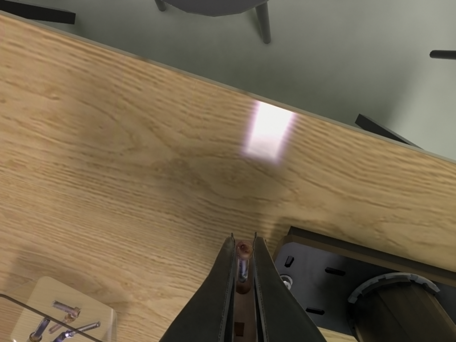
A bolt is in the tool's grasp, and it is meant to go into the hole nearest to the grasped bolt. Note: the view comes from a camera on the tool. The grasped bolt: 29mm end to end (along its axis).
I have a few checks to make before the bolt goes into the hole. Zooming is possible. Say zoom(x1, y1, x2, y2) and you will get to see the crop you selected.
zoom(210, 240, 310, 340)
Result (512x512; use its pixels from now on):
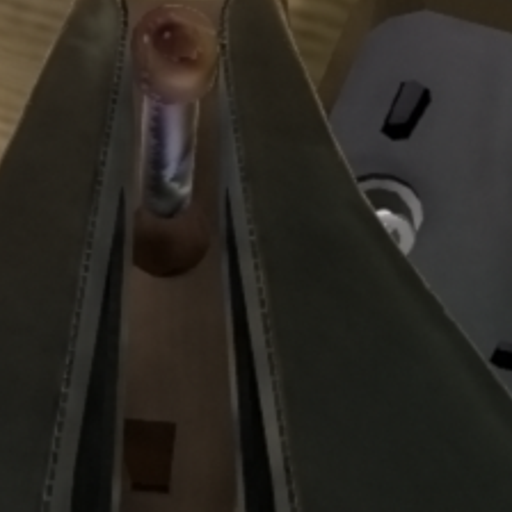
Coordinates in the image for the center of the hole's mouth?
(166, 236)
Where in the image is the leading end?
(165, 198)
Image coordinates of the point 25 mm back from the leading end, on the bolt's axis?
(172, 60)
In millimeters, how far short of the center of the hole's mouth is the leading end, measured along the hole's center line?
2.3 mm
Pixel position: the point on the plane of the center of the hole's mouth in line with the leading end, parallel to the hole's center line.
(168, 209)
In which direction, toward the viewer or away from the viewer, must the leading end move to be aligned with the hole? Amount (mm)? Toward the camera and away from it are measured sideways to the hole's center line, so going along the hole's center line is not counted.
Toward, 3.0 mm
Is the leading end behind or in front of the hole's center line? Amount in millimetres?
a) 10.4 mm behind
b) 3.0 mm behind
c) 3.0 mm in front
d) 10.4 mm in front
b
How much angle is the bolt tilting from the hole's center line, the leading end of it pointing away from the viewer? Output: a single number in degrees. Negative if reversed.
2
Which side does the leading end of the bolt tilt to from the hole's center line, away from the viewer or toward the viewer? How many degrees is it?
Away, 2°
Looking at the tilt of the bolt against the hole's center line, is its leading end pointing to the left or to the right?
Left
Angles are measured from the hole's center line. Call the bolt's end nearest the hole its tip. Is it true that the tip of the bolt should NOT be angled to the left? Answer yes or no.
yes
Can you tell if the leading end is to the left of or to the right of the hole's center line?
Right
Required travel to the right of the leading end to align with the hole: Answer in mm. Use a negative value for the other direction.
-0.8
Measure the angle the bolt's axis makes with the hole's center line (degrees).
9°
